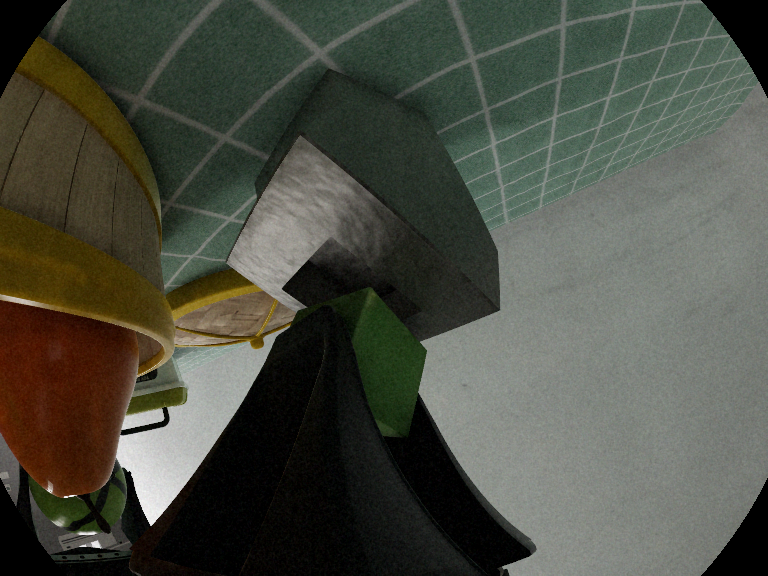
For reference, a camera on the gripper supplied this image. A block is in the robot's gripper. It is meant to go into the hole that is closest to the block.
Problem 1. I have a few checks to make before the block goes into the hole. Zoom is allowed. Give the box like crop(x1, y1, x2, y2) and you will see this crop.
crop(200, 110, 480, 390)
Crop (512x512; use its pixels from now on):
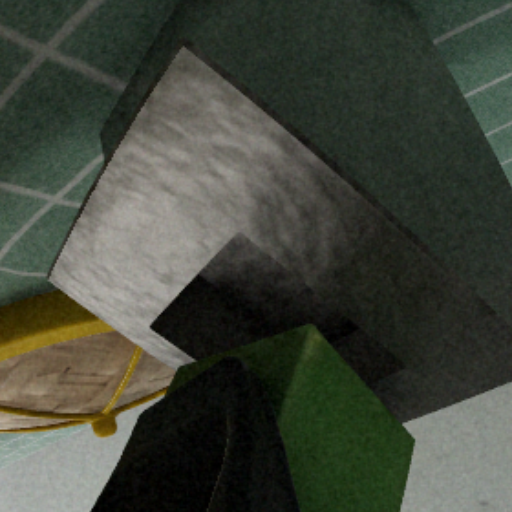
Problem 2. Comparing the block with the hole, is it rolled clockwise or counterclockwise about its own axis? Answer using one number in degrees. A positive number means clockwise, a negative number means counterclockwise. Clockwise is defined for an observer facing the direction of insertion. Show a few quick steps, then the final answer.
Across its leading end, its midline runs from (236, 342) to (344, 449)
Matched to the hole, that would run from (222, 349) to (360, 446)
So it's rolled about 14° clockwise
Answer: +14
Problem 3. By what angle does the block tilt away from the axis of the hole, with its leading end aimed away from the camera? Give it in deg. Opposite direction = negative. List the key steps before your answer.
Leading end at (295, 401)
10 mm back along its center line: (279, 445)
If it were straight, that would be at (279, 446)
The difference has a component of 0.4 px towards the camera
At about 2.44 px/mm, that's 0.4 / 2.44 = 0.2 mm
Its rear end leans asin(0.2 / 10) = 1° that way, so its leading end points away from the camera
Answer: +1
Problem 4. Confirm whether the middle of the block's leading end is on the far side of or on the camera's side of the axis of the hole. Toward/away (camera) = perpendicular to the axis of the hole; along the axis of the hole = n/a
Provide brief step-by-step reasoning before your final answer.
Leading end at (295, 401), hole at (266, 344)
Gap along the axis ≈ 5.8 mm
Pushed straight in, it lands at (303, 377)
Its miss has a component of 17.0 px away from the camera
Scale that way ≈ 2.98 px/mm
Offset = 17.0 / 2.98 = 5.7 mm
Answer: Far side
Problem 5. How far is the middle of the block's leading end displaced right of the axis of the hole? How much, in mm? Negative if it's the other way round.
+8.8
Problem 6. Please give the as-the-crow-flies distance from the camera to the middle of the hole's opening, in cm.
10.1 cm
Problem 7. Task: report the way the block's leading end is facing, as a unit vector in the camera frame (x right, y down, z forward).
[0.25, -0.71, 0.65]
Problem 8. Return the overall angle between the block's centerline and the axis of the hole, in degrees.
1
